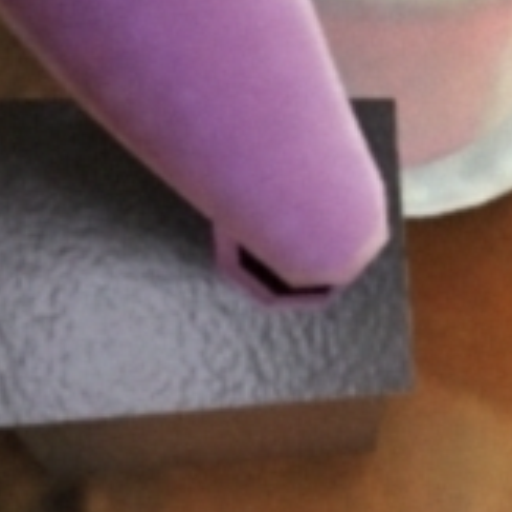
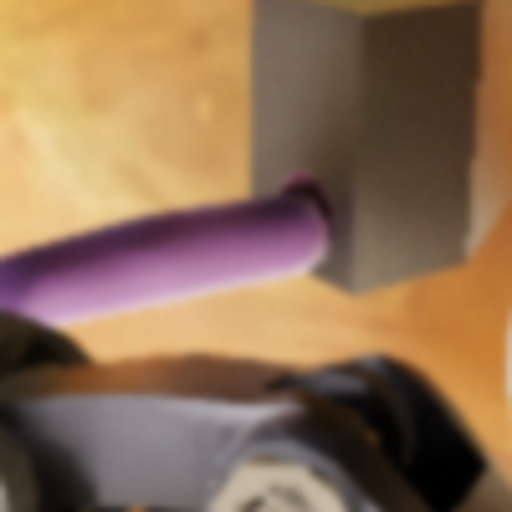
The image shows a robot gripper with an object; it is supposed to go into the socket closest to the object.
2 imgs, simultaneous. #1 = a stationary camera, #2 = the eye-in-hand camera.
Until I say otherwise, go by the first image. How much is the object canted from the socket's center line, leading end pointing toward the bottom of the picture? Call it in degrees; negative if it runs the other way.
13
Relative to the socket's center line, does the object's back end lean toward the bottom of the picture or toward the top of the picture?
Up
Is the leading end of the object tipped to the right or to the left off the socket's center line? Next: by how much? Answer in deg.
Right, 10°
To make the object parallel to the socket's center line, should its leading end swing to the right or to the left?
Left
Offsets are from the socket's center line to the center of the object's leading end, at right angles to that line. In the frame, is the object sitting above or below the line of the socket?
Above
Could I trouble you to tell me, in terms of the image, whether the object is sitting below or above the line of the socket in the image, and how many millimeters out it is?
Above, 1.2 mm
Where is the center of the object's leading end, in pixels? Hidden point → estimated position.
(317, 218)
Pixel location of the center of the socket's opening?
(289, 233)
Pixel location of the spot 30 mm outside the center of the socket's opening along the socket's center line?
(266, 219)
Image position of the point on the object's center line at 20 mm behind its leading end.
(257, 133)
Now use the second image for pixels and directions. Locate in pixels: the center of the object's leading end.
(296, 233)
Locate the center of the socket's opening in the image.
(306, 213)
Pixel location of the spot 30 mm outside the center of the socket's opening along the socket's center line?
(148, 251)
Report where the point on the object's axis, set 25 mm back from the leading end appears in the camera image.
(192, 252)
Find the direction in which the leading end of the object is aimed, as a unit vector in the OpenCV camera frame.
[0.67, -0.08, 0.73]
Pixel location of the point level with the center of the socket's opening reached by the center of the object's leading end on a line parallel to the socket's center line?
(310, 230)
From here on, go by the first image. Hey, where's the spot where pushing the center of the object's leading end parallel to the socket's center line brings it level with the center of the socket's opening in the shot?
(317, 219)
